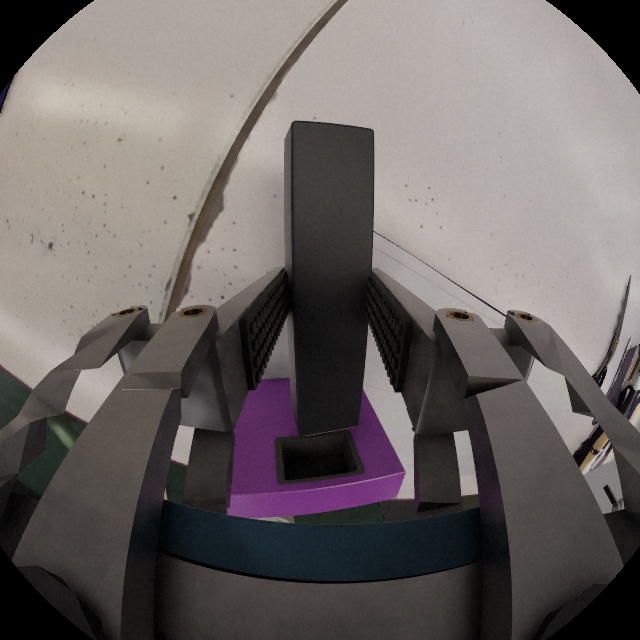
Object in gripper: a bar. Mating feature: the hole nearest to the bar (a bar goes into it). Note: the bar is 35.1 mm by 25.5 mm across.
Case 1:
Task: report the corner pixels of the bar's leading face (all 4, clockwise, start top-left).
(291, 409), (345, 401), (359, 426), (299, 437)

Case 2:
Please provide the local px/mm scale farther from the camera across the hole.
1.3

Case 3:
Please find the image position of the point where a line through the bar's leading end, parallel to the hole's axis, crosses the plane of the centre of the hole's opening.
(324, 432)

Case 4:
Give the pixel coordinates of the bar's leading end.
(324, 418)

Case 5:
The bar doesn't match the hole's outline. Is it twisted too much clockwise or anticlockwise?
anticlockwise

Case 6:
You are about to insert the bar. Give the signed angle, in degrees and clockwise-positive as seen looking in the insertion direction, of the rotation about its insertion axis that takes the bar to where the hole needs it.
+5°

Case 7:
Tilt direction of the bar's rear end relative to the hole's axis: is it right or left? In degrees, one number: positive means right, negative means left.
1

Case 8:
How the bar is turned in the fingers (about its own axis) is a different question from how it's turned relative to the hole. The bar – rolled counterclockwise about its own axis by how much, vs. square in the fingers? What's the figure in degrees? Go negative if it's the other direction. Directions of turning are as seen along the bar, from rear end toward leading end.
16

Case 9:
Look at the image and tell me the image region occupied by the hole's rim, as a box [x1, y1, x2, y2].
[280, 433, 358, 480]

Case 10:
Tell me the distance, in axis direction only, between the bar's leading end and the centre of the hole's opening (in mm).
12.6 mm

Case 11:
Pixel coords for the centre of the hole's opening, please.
(317, 455)

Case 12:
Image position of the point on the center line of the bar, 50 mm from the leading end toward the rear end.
(325, 343)

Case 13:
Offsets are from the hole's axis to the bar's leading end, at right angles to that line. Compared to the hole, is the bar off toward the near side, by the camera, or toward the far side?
Toward the far side, 18.9 mm.

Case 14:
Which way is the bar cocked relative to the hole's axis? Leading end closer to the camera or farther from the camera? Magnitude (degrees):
closer, 1°

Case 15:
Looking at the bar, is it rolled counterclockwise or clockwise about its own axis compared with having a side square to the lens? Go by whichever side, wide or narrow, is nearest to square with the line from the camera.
counterclockwise
